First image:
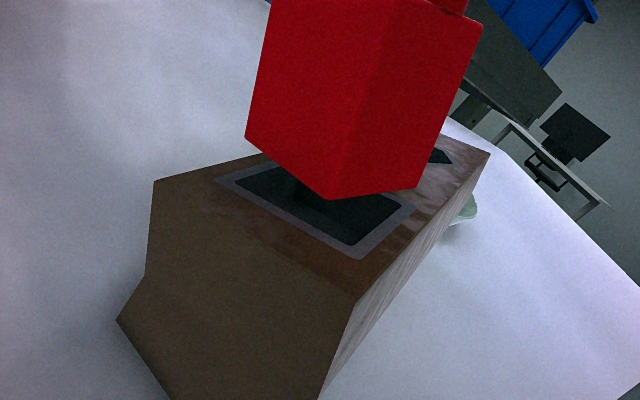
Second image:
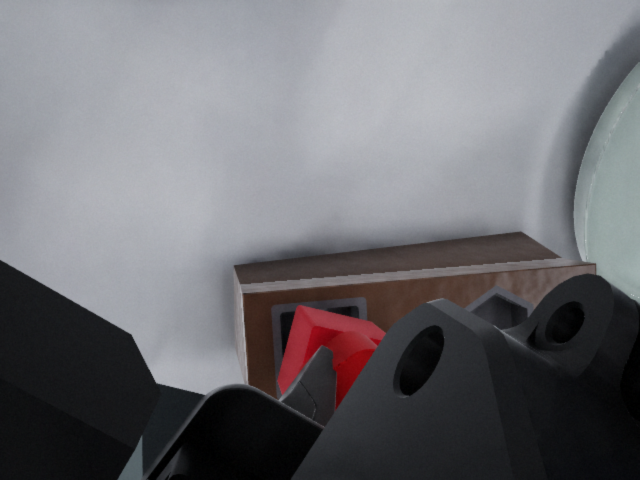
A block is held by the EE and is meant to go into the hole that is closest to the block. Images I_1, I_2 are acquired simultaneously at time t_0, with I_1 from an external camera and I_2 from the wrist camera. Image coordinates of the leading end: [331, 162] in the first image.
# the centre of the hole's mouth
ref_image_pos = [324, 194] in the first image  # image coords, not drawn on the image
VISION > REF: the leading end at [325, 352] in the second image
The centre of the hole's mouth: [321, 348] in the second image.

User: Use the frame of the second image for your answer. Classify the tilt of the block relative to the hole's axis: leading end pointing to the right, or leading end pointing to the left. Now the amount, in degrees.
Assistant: 0 deg

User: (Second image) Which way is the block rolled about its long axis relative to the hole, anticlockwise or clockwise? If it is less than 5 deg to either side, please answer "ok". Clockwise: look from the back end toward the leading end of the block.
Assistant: clockwise

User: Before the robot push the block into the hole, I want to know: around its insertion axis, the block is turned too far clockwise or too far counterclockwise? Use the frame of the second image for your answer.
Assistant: Too far clockwise

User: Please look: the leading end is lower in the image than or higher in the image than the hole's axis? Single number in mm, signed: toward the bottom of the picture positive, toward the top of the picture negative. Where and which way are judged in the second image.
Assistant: -0.6

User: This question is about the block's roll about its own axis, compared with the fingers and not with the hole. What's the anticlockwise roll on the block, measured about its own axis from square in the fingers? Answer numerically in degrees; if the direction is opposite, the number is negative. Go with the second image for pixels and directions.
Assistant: +18
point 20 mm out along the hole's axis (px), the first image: [348, 115]
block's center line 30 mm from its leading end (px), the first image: [372, 29]
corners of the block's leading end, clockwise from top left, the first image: [241, 136], [334, 136], [418, 188], [326, 201]
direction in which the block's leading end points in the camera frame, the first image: [-0.27, 0.87, 0.42]
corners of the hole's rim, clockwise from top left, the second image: [279, 312], [358, 305], [362, 382], [284, 391]
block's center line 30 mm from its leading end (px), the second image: [342, 376]
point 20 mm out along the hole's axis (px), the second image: [331, 362]
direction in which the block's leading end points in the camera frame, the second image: [-0.18, -0.07, 0.98]
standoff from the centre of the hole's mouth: 8.2 mm
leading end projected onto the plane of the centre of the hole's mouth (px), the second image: [321, 346]
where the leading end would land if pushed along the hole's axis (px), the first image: [321, 193]
